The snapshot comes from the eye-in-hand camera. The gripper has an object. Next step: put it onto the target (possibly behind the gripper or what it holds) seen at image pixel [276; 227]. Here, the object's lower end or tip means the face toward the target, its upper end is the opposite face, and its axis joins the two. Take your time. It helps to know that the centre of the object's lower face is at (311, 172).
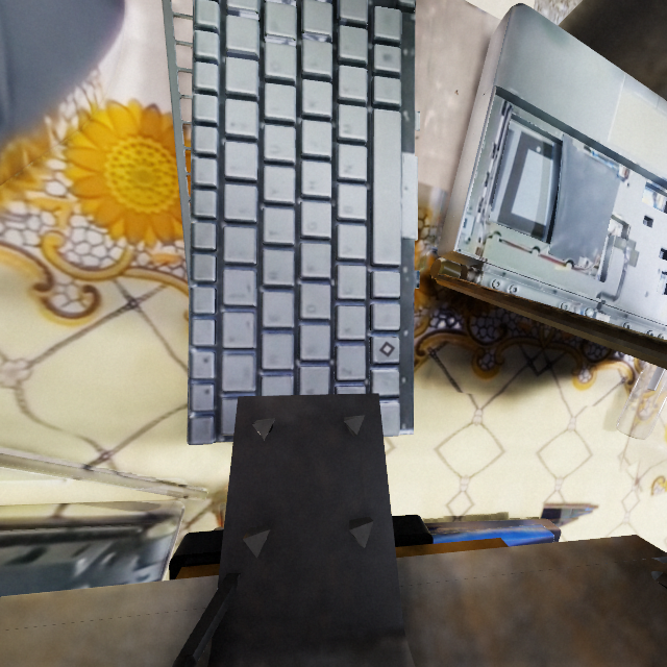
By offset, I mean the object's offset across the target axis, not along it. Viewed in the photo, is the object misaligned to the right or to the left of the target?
Right

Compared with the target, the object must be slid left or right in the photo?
Left

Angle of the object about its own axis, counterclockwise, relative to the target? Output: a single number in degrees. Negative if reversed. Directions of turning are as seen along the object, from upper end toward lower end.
-3

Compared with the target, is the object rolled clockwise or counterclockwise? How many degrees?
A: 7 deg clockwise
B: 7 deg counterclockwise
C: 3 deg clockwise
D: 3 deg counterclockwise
C

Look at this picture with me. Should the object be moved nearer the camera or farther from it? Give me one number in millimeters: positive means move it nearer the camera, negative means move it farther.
+15.5 mm

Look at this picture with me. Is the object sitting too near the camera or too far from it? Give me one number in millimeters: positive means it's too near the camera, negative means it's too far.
-15.5 mm

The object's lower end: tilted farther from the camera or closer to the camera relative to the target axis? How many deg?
5 deg closer

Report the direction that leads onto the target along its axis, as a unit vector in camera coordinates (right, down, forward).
[-0.22, -0.10, 0.97]

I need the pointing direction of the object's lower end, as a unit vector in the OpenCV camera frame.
[-0.12, 0.01, 0.99]

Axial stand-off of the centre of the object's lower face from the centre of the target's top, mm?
45.6 mm

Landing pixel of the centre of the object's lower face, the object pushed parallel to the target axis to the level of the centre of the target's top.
(302, 209)

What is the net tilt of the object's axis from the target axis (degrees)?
9
